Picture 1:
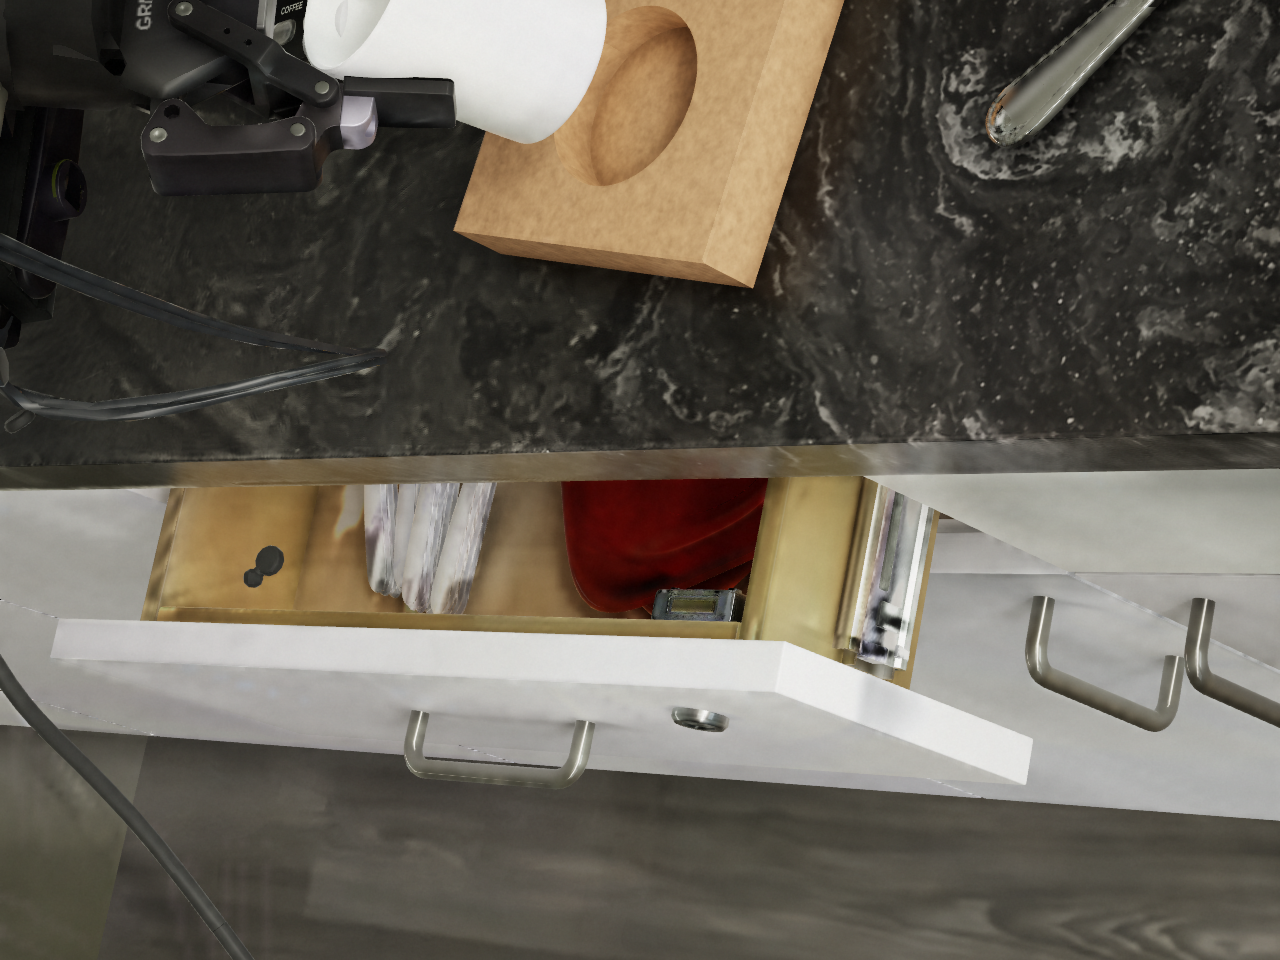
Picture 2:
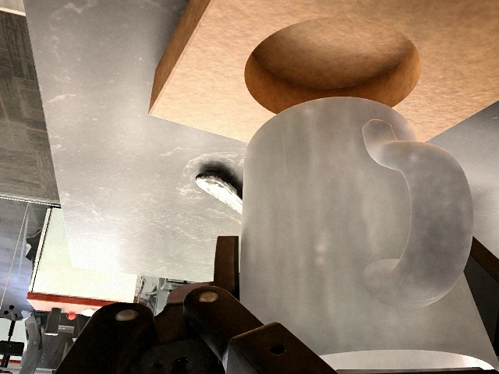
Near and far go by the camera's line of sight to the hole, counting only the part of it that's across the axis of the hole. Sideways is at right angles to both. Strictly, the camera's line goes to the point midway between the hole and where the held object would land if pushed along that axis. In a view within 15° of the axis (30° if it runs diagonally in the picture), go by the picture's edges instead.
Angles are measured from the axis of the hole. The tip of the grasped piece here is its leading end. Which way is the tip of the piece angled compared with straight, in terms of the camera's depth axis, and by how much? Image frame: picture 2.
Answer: Away from the camera, 11°
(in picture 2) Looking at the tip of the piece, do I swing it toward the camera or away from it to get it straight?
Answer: Toward
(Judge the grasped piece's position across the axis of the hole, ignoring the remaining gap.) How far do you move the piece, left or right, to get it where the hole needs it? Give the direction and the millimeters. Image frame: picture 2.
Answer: 1.1 mm right
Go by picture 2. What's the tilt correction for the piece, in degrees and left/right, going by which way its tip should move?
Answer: 6° right
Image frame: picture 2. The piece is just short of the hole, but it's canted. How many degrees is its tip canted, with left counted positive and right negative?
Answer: +6°
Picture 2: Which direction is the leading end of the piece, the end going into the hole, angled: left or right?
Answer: left
